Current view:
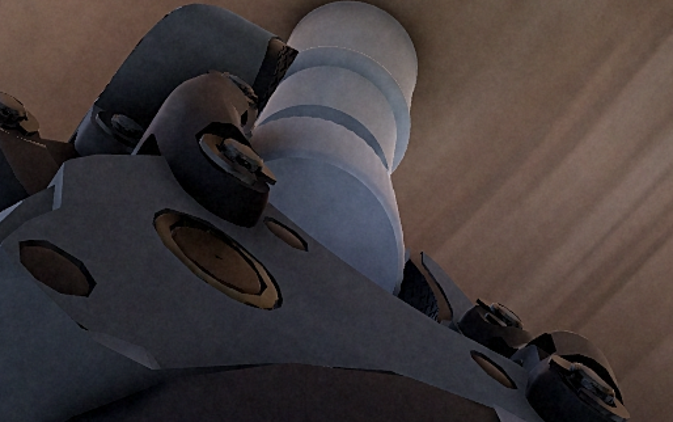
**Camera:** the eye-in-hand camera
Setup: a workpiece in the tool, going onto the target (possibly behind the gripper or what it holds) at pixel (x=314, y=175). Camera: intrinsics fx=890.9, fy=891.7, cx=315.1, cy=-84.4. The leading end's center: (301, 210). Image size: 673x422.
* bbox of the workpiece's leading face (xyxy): [207, 116, 396, 305]
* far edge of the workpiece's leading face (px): (273, 300)
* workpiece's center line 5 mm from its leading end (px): (300, 219)
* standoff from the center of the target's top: 18.5 mm
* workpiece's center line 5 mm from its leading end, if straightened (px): (296, 224)

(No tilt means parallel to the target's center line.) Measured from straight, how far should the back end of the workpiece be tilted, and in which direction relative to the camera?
12.7°, away from the camera

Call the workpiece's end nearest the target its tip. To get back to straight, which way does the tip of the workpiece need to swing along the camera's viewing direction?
Toward the camera

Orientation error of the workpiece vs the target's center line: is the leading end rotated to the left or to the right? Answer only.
left

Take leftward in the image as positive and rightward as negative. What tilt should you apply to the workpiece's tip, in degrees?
-3.9°

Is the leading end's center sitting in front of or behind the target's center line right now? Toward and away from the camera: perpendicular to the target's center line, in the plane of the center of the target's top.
in front

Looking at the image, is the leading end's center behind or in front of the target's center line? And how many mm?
in front, 2.2 mm
